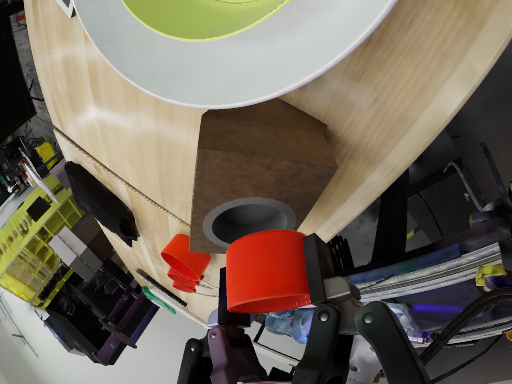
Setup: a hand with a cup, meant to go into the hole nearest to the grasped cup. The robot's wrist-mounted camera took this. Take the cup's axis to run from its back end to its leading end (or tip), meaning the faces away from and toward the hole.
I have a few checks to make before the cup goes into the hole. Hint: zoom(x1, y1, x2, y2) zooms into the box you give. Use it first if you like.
zoom(130, 110, 370, 350)
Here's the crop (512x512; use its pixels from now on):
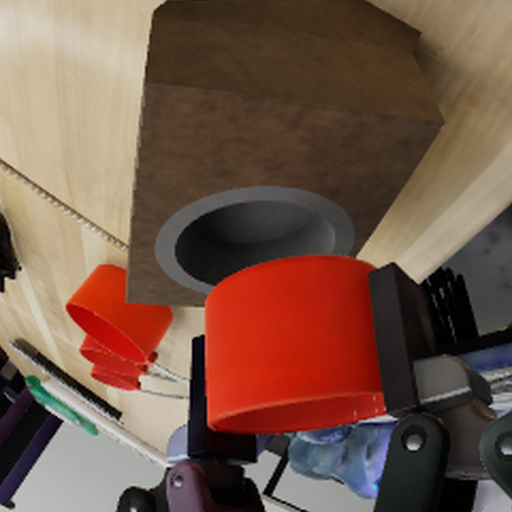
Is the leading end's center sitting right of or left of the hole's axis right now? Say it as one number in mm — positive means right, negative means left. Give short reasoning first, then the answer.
Leading end at (295, 292), hole at (255, 250)
Gap along the axis ≈ 26.6 mm
Pushed straight in, it lands at (284, 215)
Its miss has a component of 32.8 px right
Scale that way ≈ 3.14 px/mm
Offset = 32.8 / 3.14 = 10.4 mm
So: 10.4
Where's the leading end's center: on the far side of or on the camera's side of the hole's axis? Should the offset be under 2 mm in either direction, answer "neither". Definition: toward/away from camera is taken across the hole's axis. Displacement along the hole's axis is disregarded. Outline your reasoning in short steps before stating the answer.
Leading end at (295, 292), hole at (255, 250)
Gap along the axis ≈ 26.6 mm
Pushed straight in, it lands at (284, 215)
Its miss has a component of 31.3 px towards the camera
Scale that way ≈ 1.75 px/mm
Offset = 31.3 / 1.75 = 17.9 mm
So: camera's side
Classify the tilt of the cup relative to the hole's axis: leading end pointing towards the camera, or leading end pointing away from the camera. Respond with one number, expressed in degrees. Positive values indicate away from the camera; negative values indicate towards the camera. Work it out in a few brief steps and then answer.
Leading end at (295, 292)
30 mm back along its center line: (310, 397)
If it were straight, that would be at (310, 395)
The difference has a component of 2.8 px away from the camera
At about 1.06 px/mm, that's 2.8 / 1.06 = 2.6 mm
Its back end leans asin(2.6 / 30) = 5° that way, so its leading end points towards the camera
So: -5
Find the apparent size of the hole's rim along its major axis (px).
160 px
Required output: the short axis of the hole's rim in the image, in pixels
88 px
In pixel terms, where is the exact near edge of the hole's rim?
(247, 201)
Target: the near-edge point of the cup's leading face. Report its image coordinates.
(294, 252)
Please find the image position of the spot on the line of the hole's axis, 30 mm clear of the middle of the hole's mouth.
(264, 333)
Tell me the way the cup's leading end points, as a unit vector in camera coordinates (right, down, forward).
[-0.10, -0.81, 0.58]
